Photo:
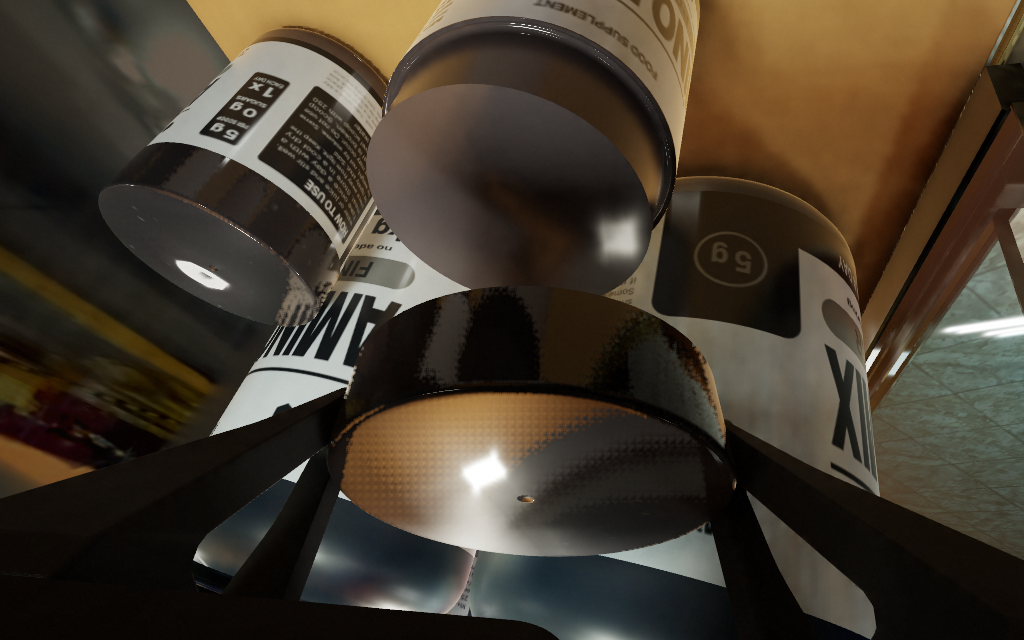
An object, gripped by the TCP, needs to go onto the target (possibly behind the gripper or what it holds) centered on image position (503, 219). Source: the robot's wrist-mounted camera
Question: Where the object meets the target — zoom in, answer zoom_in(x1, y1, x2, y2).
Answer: zoom_in(394, 0, 1024, 630)
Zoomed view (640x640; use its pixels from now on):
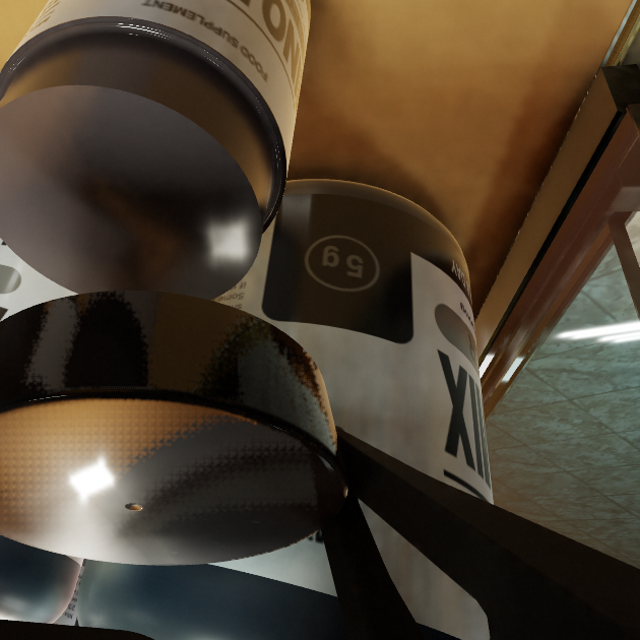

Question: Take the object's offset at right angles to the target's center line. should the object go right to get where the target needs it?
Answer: no

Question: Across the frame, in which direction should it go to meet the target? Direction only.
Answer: left

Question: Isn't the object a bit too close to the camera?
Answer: No

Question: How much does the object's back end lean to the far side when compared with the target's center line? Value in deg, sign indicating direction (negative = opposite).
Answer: -11.1

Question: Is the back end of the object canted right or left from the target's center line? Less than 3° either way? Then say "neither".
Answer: Right

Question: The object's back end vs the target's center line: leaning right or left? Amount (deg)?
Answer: Right, 9.9°

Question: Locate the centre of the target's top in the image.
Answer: (111, 223)

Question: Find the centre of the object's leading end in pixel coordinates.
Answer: (138, 414)

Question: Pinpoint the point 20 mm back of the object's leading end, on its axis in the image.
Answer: (134, 487)

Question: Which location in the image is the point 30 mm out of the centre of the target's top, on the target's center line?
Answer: (79, 307)

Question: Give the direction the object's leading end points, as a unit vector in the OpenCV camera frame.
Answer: [0.07, -0.75, 0.66]

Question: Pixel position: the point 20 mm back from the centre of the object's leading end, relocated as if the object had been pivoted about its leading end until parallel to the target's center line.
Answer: (117, 489)

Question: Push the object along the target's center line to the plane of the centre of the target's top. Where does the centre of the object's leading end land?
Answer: (176, 276)

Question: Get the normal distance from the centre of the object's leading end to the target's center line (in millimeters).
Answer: 27.0 mm
